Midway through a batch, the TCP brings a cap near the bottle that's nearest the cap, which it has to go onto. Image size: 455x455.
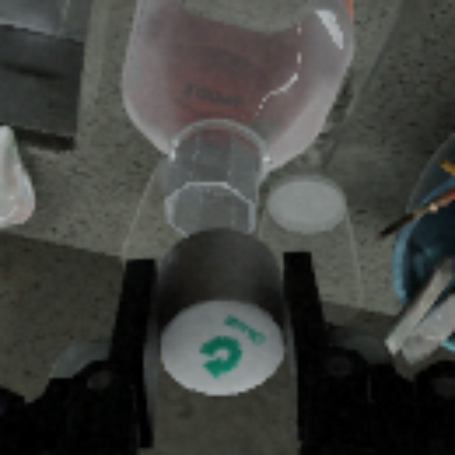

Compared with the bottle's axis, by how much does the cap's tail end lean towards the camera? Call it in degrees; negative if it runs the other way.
+14
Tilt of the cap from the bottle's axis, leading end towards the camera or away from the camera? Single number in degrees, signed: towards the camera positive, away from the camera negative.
-14
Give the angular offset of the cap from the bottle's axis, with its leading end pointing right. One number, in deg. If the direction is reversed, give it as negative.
-6
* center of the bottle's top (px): [210, 213]
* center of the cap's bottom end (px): [219, 279]
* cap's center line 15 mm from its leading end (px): [220, 322]
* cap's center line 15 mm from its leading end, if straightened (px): [212, 332]
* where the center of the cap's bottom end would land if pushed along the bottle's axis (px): [228, 213]
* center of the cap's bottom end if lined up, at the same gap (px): [200, 279]
